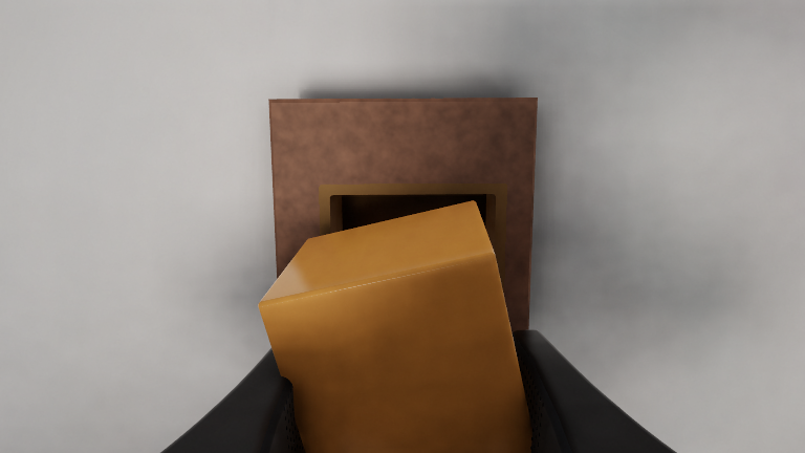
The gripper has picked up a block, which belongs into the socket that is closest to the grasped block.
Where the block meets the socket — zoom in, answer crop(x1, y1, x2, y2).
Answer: crop(250, 113, 590, 453)
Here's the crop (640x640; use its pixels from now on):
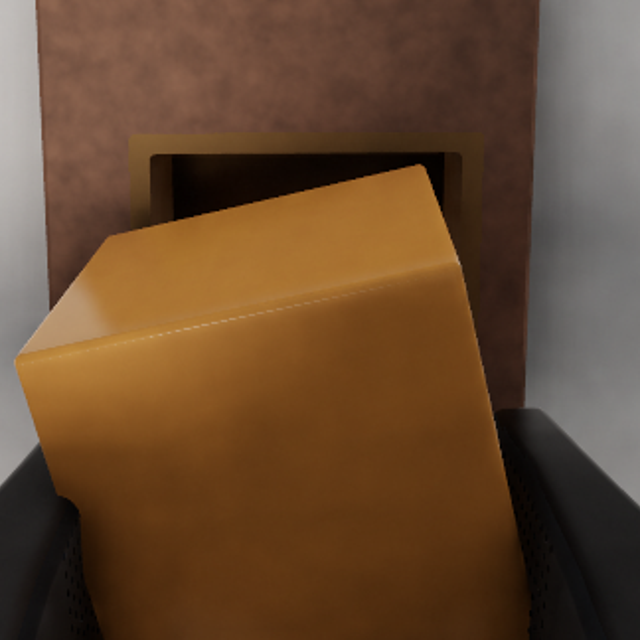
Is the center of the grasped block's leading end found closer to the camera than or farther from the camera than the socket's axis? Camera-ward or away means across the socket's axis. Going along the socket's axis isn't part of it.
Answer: Farther
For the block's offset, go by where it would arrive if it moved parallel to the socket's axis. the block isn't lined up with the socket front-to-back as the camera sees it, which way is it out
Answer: back, away from the camera
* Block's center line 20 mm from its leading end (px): [293, 419]
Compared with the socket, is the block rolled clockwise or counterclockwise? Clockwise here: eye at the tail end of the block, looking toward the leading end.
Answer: Counterclockwise
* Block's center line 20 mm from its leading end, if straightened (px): [295, 406]
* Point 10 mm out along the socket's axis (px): [303, 325]
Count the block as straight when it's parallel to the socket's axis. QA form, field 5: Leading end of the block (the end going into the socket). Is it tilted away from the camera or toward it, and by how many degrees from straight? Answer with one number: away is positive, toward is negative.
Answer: -4°
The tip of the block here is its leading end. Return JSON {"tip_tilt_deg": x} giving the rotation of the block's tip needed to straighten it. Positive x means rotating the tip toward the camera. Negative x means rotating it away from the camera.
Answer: {"tip_tilt_deg": -4}
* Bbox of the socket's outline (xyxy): [148, 152, 462, 450]
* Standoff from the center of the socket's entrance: 9.4 mm
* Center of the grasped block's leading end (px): [299, 349]
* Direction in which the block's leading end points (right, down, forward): [0.05, -0.25, 0.97]
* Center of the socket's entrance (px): [304, 304]
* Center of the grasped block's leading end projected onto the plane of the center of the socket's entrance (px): [301, 328]
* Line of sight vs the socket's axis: 15°
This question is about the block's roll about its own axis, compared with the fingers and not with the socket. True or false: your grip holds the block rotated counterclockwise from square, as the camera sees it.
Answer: True
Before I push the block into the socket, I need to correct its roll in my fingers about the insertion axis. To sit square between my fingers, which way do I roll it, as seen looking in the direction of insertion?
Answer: Clockwise
